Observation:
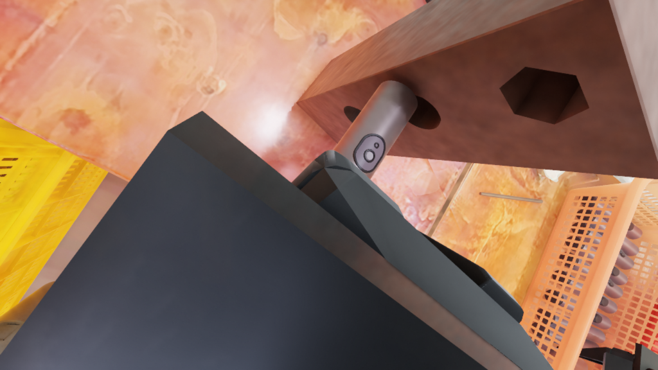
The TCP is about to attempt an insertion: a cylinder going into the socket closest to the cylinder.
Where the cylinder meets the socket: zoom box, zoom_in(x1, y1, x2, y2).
zoom_in(310, 0, 500, 190)
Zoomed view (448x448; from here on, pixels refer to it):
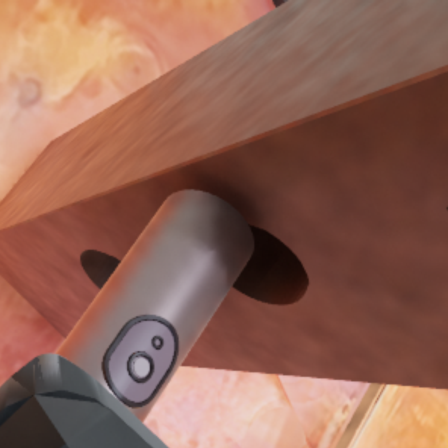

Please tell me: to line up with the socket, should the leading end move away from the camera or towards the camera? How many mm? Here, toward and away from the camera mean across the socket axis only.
8.5 mm away

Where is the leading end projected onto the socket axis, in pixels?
[241, 280]

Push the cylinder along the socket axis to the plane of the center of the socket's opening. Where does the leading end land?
[218, 214]

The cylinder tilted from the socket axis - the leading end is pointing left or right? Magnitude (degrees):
3 deg left

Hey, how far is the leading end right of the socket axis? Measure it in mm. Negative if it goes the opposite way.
-12.9

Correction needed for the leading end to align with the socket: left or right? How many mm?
12.9 mm right

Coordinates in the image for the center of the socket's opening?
[252, 264]

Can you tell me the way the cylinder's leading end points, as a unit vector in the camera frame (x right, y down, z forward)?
[0.55, -0.79, 0.26]

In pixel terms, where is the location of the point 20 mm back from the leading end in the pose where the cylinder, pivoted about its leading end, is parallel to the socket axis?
[154, 299]

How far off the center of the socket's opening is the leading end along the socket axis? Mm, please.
4.8 mm

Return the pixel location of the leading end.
[206, 230]

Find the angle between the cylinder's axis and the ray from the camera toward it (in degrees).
53

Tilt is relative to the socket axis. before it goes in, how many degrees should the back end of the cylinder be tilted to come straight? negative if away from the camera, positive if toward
-6°

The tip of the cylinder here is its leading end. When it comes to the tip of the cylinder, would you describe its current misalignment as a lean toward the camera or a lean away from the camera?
Away

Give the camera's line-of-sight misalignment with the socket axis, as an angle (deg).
60
